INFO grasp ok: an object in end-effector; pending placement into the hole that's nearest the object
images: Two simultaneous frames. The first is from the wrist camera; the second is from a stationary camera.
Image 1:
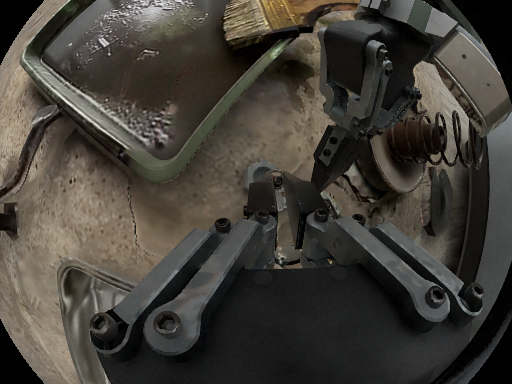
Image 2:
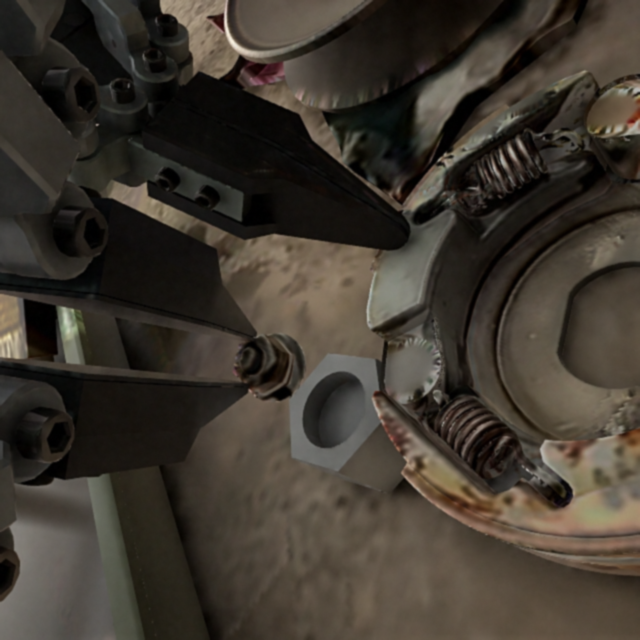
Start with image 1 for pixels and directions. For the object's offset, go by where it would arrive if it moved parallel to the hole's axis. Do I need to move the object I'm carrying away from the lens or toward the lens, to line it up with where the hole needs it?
I need to move it toward the lens.

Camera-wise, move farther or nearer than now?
Nearer

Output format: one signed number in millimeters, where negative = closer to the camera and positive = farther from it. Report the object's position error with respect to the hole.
1

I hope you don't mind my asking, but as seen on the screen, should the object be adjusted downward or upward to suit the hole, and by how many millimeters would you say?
Upward, 2 mm

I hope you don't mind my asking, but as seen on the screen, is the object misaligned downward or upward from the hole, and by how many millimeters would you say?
Downward, 2 mm

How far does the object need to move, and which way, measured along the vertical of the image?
2 mm toward the top

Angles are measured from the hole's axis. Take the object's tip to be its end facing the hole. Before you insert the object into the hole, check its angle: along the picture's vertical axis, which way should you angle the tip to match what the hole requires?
Down

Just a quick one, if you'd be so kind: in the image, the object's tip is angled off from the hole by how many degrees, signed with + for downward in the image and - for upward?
-17°

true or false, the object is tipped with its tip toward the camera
false

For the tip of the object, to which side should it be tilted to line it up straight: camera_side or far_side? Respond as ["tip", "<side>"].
["tip", "camera_side"]

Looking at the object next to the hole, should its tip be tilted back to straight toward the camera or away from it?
Its tip should be tilted back toward the camera.
